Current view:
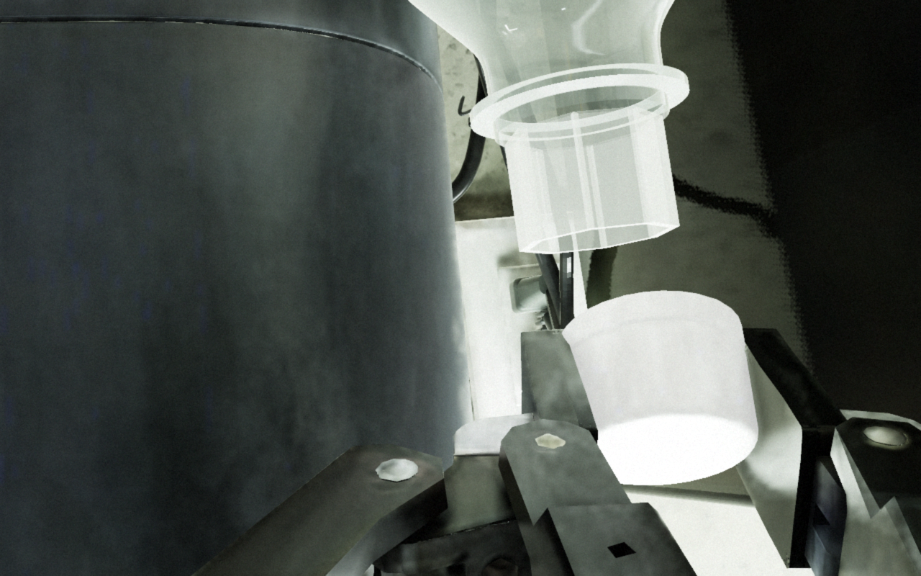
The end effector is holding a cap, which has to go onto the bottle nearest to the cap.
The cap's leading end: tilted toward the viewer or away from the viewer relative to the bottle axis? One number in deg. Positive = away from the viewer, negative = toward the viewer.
27

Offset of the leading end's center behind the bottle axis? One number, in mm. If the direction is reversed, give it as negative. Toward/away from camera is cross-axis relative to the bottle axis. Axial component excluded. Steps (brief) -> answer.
Leading end at [649, 338], bottle at [598, 239]
Gap along the axis ≈ 15.2 mm
Pushed straight on, it lands at [635, 246]
Its miss has a component of 12.3 px away from the viewer
Scale that way ≈ 0.81 px/mm
Offset = 12.3 / 0.81 = 15.2 mm
Answer: 15.2

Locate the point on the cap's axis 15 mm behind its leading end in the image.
[660, 423]

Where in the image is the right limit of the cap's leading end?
[741, 327]

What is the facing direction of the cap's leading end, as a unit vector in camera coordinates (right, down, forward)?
[-0.02, -0.84, 0.54]

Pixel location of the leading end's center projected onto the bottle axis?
[613, 340]

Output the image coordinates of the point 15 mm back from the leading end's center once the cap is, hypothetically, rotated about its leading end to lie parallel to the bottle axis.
[663, 431]
